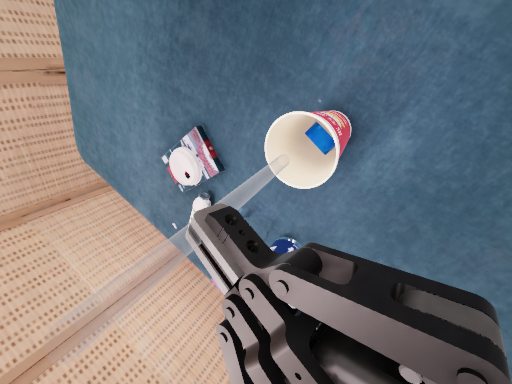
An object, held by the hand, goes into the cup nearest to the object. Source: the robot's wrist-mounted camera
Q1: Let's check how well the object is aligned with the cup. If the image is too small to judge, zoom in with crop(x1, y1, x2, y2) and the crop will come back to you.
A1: crop(250, 60, 410, 220)
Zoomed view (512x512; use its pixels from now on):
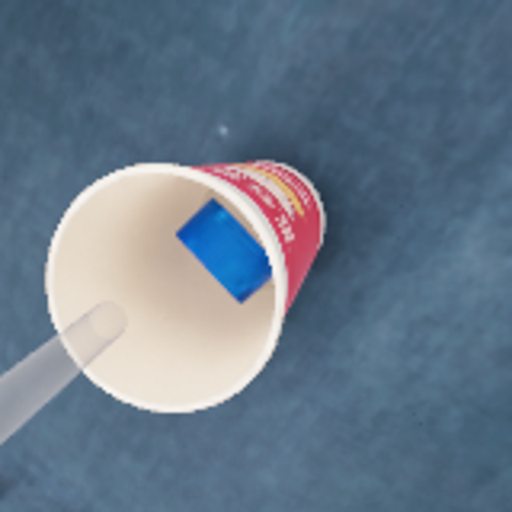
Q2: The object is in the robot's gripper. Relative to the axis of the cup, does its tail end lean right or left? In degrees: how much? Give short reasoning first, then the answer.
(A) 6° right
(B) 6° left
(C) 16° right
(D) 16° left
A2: Leading end at (108, 320)
50 mm back along its center line: (32, 382)
If it were straight, that would be at (13, 381)
The difference has a component of 19.0 px right
At about 3.79 px/mm, that's 19.0 / 3.79 = 5.0 mm
Its tail end leans asin(5.0 / 50) = 6° that way, so its leading end points left
Final answer: A
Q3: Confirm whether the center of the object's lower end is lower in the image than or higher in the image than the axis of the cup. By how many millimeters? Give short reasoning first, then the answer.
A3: Leading end at (108, 320), cup at (153, 296)
Gap along the axis ≈ 29.3 mm
Pushed straight in, it lands at (150, 293)
Its miss has a component of 2.8 px up in the image
Scale that way ≈ 3.09 px/mm
Offset = 2.8 / 3.09 = 0.9 mm
Final answer: higher, 0.9 mm
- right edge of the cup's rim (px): (274, 318)
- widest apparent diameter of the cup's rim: 239 px
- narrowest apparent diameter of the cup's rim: 217 px
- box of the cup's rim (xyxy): [51, 172, 275, 406]
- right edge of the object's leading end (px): (127, 323)
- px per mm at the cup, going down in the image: 3.1
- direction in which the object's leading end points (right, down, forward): [0.45, -0.40, 0.80]
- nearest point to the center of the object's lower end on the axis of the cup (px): (112, 324)
